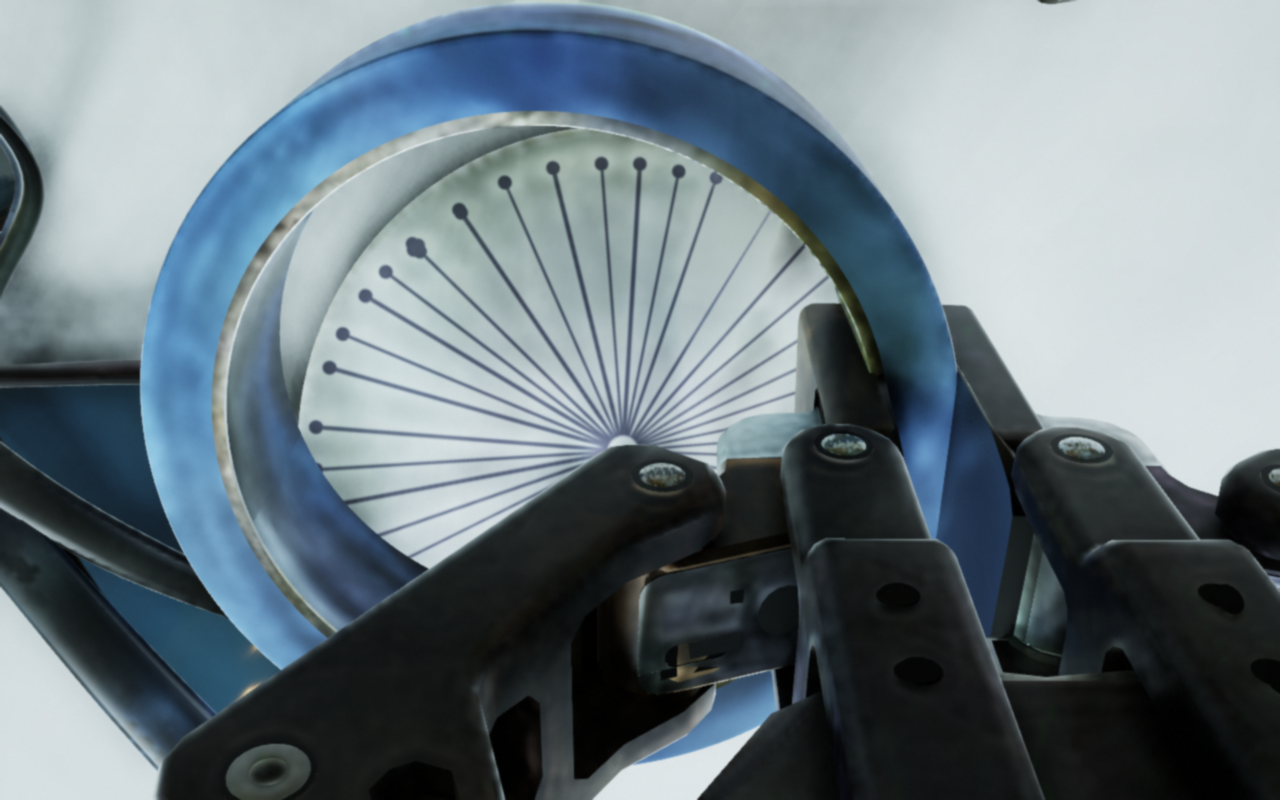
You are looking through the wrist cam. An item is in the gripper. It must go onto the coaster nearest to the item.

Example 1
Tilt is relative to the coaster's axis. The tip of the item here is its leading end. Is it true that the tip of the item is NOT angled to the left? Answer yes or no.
yes
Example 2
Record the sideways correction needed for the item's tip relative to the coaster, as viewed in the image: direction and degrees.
Left, 6.6°
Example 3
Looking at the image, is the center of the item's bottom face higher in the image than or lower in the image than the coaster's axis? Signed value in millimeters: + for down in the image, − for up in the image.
-15.5
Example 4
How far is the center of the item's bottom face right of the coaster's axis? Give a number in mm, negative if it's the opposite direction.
-12.0
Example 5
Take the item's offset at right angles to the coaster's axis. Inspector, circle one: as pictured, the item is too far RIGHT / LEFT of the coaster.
Left
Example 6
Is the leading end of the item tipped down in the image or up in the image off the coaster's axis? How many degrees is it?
Up, 18.8°
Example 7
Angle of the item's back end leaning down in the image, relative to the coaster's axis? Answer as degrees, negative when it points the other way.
18.8
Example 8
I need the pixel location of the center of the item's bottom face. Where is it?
(563, 366)
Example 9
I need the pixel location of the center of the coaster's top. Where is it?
(624, 449)
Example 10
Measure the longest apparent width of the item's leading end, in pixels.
716 px
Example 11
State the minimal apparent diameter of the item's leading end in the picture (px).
653 px
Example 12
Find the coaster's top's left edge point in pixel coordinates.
(295, 454)
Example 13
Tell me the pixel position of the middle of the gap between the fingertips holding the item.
(876, 371)
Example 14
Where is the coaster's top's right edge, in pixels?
(933, 444)
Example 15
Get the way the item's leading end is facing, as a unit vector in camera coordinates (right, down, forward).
[-0.01, -0.40, 0.91]
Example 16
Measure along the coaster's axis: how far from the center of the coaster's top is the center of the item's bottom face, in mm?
Can't tell exactly from nearly end-on: probably 30 to 51 mm. A side view would help.
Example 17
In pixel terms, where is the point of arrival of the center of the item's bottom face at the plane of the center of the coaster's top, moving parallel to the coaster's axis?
(549, 353)
